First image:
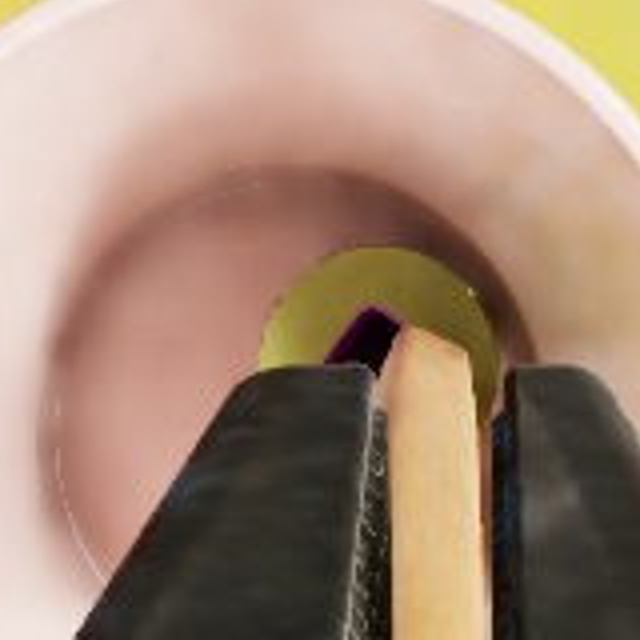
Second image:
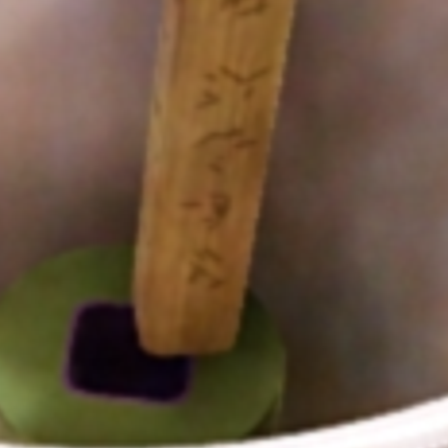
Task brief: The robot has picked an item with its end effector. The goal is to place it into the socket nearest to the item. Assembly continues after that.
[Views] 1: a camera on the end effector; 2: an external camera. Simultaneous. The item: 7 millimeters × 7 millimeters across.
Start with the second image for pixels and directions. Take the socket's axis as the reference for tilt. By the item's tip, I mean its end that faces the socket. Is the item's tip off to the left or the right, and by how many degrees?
The left, 2°

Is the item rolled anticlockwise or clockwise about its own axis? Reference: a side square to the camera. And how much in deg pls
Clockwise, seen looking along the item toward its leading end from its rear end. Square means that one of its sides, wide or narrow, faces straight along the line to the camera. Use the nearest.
14 degrees anticlockwise

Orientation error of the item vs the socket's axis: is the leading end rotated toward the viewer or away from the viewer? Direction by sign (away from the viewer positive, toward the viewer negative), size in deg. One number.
3

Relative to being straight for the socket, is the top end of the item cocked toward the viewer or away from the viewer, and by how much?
Toward the viewer, 3°

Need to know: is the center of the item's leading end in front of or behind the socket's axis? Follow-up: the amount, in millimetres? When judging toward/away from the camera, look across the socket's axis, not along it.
2.1 mm behind

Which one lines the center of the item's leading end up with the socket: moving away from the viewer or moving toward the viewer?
toward

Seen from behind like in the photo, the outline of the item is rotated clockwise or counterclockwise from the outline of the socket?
counterclockwise

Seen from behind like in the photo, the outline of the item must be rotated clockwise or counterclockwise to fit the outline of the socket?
clockwise
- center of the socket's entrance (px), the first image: [377, 368]
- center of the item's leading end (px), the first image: [422, 372]
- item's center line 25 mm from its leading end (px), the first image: [421, 391]
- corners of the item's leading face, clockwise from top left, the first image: [402, 319], [472, 351], [442, 424], [372, 392]
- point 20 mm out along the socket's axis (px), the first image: [374, 366]
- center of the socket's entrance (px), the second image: [130, 351]
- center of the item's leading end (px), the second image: [183, 320]
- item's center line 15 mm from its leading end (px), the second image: [202, 177]
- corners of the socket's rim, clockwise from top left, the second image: [79, 301], [195, 314], [184, 403], [63, 390]
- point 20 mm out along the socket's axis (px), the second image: [141, 146]
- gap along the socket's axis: 1.4 mm
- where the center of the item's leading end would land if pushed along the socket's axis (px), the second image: [181, 333]
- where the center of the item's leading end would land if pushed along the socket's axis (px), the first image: [422, 372]
